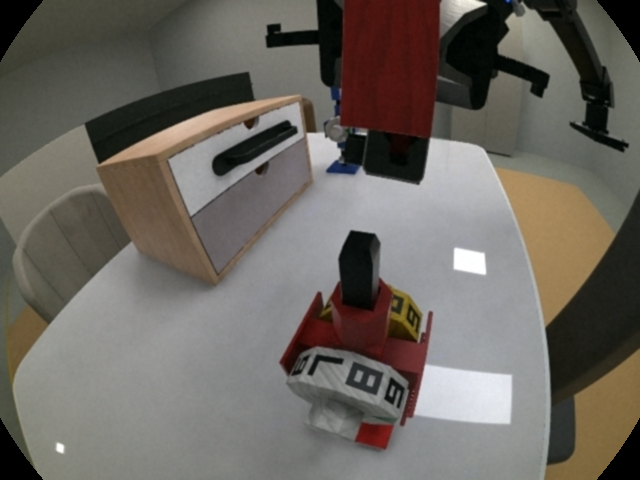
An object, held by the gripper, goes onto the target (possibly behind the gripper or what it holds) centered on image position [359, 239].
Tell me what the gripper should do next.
Swing the object's top 6.9° to the left and 6.8° toward the viewer, pivoting on its leading end. Twist it 8.4° clockwise, as seen from its top. Shift the object 10 mm to the left and 6 mm toward the viewer. Then slide it straight on.
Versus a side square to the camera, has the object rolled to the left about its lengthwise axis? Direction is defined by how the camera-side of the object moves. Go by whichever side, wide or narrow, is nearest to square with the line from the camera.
Yes
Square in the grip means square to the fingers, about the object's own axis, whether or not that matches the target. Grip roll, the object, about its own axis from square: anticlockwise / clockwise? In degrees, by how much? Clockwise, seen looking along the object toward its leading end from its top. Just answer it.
0.1° clockwise
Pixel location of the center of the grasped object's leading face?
(391, 124)
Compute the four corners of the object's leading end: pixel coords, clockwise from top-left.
(339, 126), (369, 116), (422, 124), (430, 138)
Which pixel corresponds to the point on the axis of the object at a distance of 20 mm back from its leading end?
(396, 54)
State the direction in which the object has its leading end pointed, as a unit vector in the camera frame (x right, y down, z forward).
[-0.02, 0.84, 0.54]
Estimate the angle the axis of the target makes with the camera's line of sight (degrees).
51.9
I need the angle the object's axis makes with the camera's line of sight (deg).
85.1
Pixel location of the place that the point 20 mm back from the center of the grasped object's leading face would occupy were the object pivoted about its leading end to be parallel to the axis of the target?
(387, 53)
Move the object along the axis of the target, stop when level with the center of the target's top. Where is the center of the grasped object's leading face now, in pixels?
(389, 228)
